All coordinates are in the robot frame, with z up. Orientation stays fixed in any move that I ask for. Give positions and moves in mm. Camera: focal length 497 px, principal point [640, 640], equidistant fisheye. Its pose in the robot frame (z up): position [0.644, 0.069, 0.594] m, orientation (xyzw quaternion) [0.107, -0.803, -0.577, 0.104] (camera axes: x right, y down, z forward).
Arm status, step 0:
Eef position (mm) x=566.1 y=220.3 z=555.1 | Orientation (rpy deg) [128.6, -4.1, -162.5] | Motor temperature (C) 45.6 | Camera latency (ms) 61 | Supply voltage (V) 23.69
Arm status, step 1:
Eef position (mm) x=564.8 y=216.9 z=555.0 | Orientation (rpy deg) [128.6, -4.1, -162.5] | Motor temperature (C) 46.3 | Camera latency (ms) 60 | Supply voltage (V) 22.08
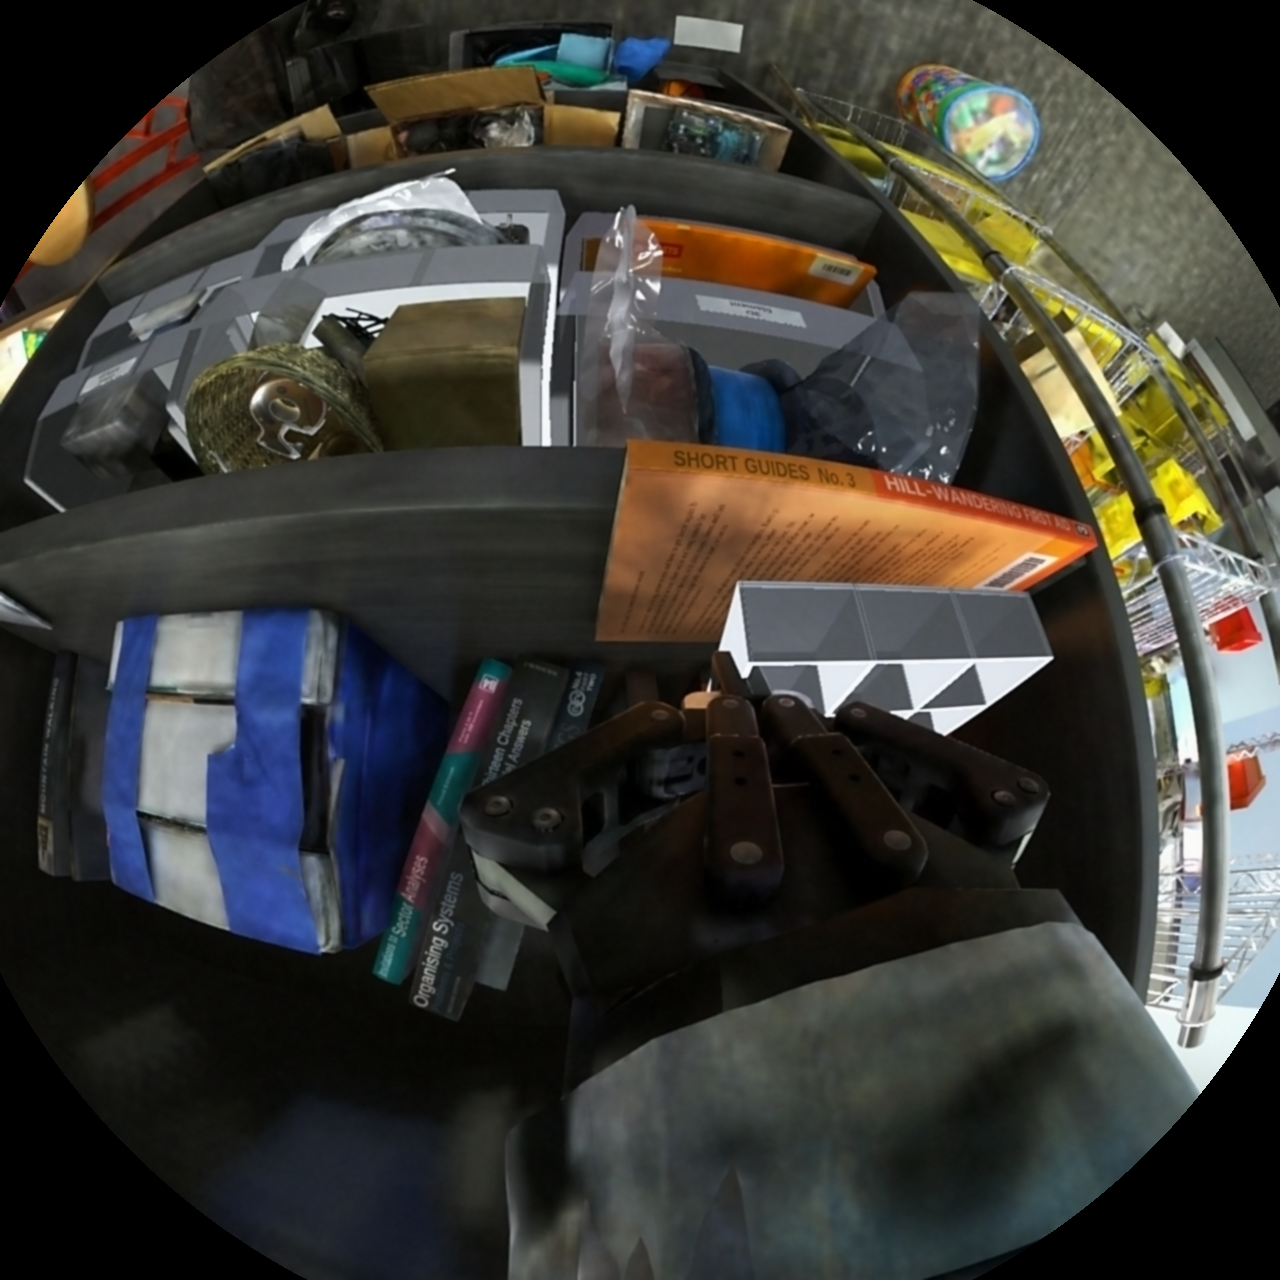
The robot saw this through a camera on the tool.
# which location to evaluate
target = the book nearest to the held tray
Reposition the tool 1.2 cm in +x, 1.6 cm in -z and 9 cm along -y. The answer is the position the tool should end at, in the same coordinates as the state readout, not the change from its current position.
x=576.8 y=126.9 z=539.0

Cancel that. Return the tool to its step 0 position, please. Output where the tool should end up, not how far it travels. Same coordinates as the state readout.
x=566.1 y=220.3 z=555.1
